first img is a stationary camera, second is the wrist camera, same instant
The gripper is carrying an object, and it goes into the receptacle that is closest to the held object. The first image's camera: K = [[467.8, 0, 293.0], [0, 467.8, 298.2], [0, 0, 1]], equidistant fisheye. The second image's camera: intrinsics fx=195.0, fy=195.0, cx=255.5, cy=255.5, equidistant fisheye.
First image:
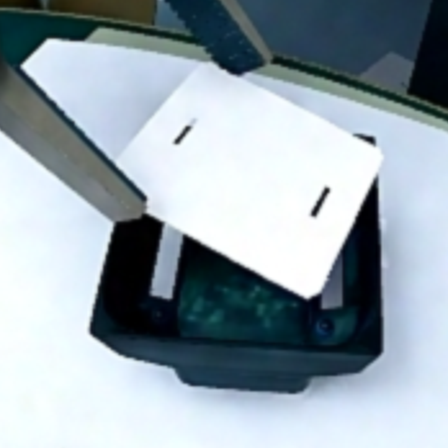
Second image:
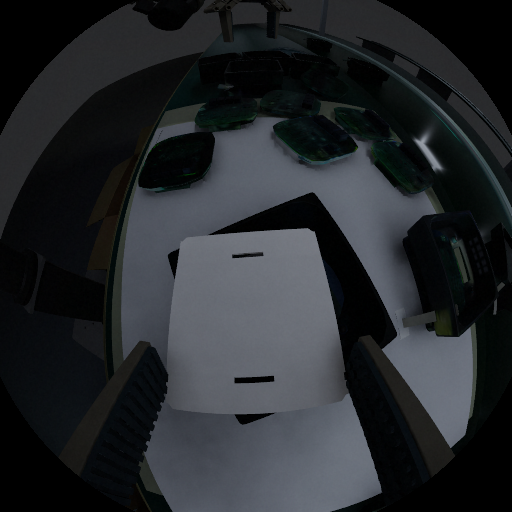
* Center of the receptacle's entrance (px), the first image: [244, 221]
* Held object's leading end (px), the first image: [251, 166]
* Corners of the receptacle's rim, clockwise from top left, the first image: [147, 129], [370, 139], [377, 348], [93, 328]
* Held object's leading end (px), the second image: [250, 312]
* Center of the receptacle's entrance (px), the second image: [285, 300]
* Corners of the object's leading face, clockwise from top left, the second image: [180, 250], [315, 240], [345, 383], [167, 392]
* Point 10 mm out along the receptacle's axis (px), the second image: [288, 297]
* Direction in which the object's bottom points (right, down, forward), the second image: [0.04, 0.55, 0.84]
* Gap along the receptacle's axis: 10 mm
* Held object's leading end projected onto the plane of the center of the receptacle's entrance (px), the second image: [251, 313]
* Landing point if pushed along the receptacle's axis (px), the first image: [252, 183]

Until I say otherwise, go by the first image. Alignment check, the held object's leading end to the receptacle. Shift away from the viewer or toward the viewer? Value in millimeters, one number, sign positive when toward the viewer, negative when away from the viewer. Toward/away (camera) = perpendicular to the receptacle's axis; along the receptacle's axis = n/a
15

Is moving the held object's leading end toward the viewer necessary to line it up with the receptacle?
Yes

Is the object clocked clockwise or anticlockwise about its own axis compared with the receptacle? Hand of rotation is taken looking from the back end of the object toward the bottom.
Clockwise

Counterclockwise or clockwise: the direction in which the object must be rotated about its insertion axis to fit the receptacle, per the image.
counterclockwise

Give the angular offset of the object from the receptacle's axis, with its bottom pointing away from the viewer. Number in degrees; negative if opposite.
7

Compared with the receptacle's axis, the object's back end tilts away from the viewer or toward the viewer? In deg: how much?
Toward, 7 degrees

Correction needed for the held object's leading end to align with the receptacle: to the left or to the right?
Left

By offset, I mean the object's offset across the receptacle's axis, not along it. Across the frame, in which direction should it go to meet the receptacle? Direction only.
left

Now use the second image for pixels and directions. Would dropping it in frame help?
No

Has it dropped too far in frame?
Yes
